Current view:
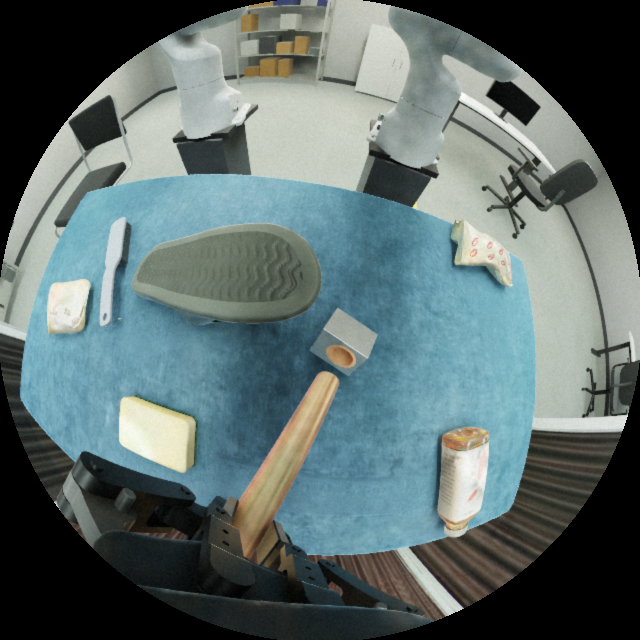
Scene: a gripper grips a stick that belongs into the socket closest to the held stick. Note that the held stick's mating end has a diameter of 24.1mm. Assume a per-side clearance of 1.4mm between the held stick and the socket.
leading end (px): (327, 380)
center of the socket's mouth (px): (340, 356)
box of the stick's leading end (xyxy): [316, 370, 339, 388]
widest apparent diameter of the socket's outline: 26 px
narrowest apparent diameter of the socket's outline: 16 px
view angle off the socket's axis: 52.7°
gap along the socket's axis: 29.1 mm
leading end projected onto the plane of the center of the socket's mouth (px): (339, 359)

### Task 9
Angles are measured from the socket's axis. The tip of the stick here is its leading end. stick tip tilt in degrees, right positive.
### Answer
-1.6

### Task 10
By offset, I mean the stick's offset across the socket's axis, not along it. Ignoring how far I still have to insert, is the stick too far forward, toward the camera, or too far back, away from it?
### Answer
It's too far back.

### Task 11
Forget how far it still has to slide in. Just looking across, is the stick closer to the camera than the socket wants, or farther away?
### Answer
farther away

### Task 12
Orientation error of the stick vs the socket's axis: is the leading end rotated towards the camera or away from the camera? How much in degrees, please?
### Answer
11.8° away

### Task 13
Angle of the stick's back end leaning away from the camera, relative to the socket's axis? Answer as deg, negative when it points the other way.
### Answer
-11.8
